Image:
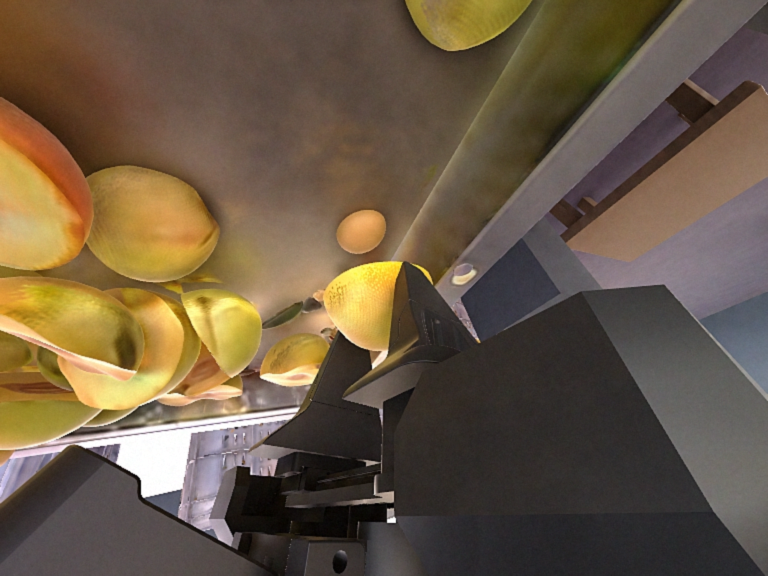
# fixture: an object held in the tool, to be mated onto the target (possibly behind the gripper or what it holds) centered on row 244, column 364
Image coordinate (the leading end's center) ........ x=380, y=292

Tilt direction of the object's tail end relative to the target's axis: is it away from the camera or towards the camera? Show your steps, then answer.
If it were straight, the object would be seen about 58° from end-on
It's seen about 62° from end-on
Its tail end leans 62 - 58 = 4° away from the camera, so its leading end points towards the camera
So: away

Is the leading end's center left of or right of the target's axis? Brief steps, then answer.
Leading end at x=380, y=292, target at x=364, y=244
Gap along the axis ≈ 34.6 mm
Pushed straight on, it lands at x=368, y=245
Its miss has a component of 3.3 px right
Scale that way ≈ 1.67 px/mm
Offset = 3.3 / 1.67 = 2.0 mm
So: right

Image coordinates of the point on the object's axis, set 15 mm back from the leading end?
x=387, y=317

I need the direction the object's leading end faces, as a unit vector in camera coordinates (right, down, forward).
[-0.24, -0.84, 0.49]

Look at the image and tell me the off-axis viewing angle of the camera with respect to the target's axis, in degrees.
47

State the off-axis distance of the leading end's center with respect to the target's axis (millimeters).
2.4
